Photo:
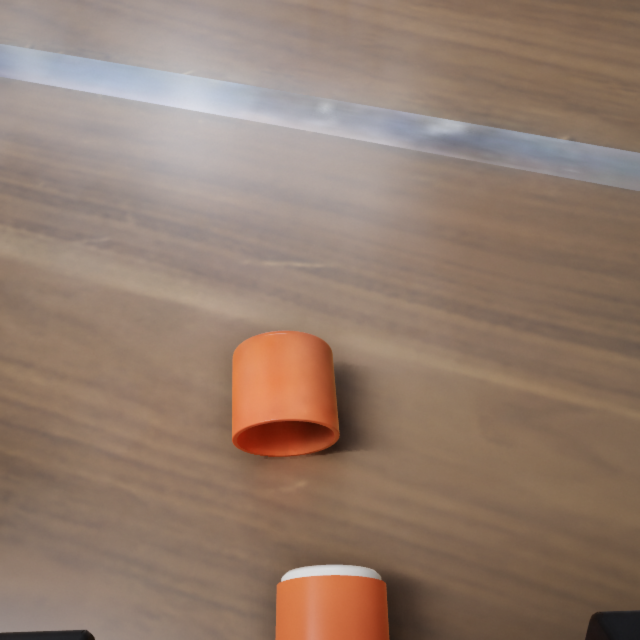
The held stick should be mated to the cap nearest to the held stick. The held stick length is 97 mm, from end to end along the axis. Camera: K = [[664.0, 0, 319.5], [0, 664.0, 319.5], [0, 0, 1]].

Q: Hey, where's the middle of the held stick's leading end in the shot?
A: [331, 574]
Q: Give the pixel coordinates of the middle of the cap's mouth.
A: [286, 439]
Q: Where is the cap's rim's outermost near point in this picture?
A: [283, 421]
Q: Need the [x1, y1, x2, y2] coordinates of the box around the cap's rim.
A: [236, 421, 334, 455]
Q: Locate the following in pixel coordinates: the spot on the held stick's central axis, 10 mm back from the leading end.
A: [332, 621]
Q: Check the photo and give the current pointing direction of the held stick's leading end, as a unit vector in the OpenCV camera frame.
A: [-0.01, -0.85, 0.52]
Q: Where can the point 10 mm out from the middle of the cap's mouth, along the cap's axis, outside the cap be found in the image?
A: [287, 478]
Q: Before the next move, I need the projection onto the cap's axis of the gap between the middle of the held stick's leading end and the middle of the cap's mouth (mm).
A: 33.2 mm
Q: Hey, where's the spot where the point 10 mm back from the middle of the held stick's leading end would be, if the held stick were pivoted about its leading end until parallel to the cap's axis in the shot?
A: [334, 622]
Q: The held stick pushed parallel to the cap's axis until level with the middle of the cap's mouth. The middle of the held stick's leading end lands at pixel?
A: [321, 436]
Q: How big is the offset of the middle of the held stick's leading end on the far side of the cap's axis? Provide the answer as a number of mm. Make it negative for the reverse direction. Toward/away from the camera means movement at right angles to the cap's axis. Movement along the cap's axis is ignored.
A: -0.9
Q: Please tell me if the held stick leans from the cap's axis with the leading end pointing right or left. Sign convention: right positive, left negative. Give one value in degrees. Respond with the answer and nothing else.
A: 3
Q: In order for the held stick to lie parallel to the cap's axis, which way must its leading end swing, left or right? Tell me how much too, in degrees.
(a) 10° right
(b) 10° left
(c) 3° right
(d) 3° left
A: d
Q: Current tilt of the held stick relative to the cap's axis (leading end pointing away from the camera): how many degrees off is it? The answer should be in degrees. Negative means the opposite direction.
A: 1
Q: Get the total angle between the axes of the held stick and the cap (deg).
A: 3°
